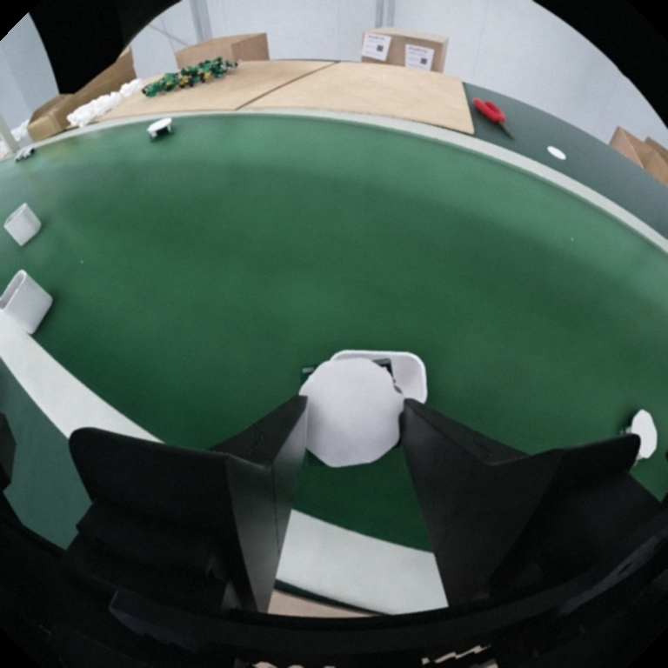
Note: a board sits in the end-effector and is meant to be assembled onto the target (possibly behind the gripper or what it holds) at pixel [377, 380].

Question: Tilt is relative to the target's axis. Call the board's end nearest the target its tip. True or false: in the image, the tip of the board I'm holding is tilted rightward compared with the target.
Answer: False
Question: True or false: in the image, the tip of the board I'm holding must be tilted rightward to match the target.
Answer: True
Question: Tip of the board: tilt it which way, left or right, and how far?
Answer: 8.4° to the right
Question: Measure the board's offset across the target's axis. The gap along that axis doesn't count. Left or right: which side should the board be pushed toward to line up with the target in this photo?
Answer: right
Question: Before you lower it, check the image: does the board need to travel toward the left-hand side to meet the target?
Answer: No
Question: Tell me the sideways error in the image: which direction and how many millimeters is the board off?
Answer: Left, 6.5 mm
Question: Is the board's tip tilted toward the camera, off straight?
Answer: No.
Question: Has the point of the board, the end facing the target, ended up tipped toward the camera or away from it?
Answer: Away from it
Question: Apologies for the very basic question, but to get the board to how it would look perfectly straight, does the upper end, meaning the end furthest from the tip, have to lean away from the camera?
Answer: Yes
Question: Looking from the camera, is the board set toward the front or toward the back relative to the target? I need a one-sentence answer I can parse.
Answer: It is set toward the front.
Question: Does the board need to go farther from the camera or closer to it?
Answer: Farther from the camera, by 17.7 mm.
